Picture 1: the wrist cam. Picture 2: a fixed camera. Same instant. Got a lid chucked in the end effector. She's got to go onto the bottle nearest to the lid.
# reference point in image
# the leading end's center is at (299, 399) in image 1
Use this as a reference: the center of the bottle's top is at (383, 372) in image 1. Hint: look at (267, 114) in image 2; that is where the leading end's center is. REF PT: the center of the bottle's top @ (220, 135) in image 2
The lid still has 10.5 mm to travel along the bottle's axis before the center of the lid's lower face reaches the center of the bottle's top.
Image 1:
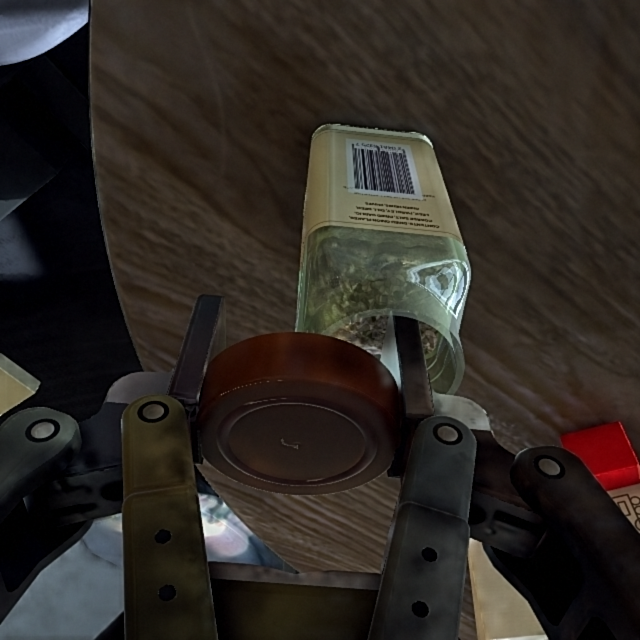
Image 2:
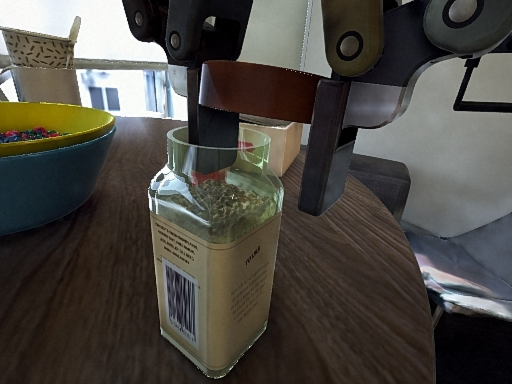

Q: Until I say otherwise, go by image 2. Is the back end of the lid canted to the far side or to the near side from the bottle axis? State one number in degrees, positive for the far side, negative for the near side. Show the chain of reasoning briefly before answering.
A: If it were straight, the lid would be seen about 81° from end-on
It's seen about 88° from end-on
Its back end leans 88 - 81 = 7° to the far side, so its leading end points to the near side
So: 7
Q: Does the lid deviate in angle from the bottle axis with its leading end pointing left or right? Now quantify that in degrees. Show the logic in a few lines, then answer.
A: Leading end at (267, 114)
10 mm back along its center line: (272, 82)
If it were straight, that would be at (270, 81)
The difference has a component of 2.6 px right
At about 3.17 px/mm, that's 2.6 / 3.17 = 0.8 mm
Its back end leans asin(0.8 / 10) = 5° that way, so its leading end points left
So: 5 degrees left
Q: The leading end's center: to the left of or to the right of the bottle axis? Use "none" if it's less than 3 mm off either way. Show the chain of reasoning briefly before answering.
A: Leading end at (267, 114), bottle at (220, 135)
Gap along the axis ≈ 10.5 mm
Pushed straight on, it lands at (264, 146)
Its miss has a component of 44.7 px right
Scale that way ≈ 2.78 px/mm
Offset = 44.7 / 2.78 = 16.1 mm
So: Right
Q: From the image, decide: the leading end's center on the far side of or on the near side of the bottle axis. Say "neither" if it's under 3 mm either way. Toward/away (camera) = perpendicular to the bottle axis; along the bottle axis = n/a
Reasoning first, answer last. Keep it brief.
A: Image 2: leading end at (267, 114), bottle at (220, 135)
Image 1: leading end at (299, 399), bottle at (383, 372)
Let g be the gap along the axis, d the offset away from image 2's camera, and s the offset to the right in image 2
s ≈ 16.1 mm
In image 2 it looks 7.3 mm out along the axis: 0.97 g + 0.23 d - 0.02 s = 7.3
In image 1 it looks 4.4 mm out along the axis: 0.68 g + 0.66 d + 0.31 s = 4.4
Solving: g = 10.7 mm, d = -11.9 mm
So: Near side
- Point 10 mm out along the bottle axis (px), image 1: (386, 402)
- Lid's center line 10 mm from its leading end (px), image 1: (297, 436)
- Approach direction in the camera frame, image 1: [0.01, -0.62, 0.79]
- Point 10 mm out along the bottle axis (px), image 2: (220, 107)
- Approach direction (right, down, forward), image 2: [-0.08, 0.91, 0.41]
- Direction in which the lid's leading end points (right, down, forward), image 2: [-0.15, 0.94, 0.30]
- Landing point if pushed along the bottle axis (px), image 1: (301, 367)
